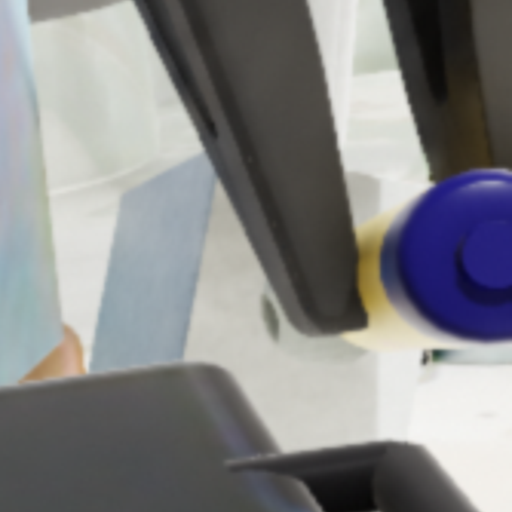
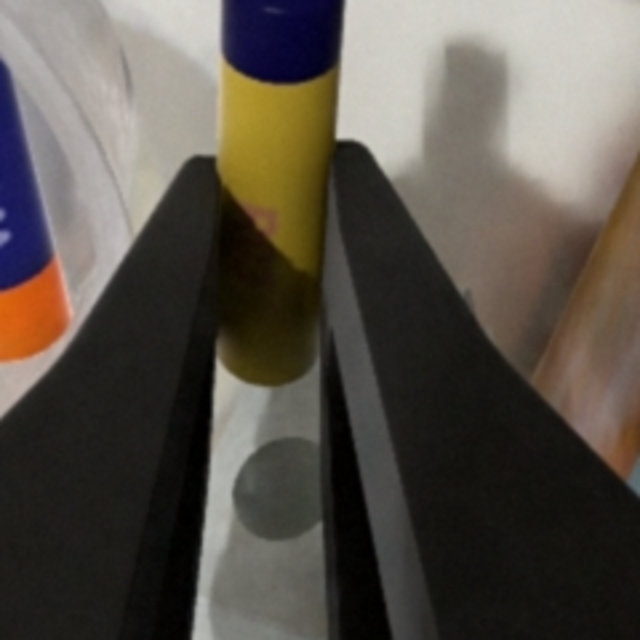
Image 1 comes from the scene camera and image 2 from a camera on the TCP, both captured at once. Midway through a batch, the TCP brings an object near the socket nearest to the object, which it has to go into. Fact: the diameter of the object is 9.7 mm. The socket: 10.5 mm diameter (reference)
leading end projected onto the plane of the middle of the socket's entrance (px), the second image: [314, 484]
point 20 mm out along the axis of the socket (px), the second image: [234, 348]
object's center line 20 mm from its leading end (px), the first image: [430, 274]
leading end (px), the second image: [267, 345]
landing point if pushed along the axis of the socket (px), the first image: [288, 310]
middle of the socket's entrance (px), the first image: [324, 305]

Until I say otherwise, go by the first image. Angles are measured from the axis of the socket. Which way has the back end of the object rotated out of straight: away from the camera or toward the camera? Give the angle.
Toward the camera, 15°

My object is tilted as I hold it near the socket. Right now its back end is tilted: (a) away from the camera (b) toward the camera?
b
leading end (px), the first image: [385, 286]
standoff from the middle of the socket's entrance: 19.9 mm
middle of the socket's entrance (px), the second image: [284, 486]
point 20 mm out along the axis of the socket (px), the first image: [427, 280]

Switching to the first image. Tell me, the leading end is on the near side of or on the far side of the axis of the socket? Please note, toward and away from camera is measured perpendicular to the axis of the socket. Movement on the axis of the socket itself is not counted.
near side

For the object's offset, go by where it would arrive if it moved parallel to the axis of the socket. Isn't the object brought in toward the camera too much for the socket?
Yes
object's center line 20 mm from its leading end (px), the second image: [274, 178]

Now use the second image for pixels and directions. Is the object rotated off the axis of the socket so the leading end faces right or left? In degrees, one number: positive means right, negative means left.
-15
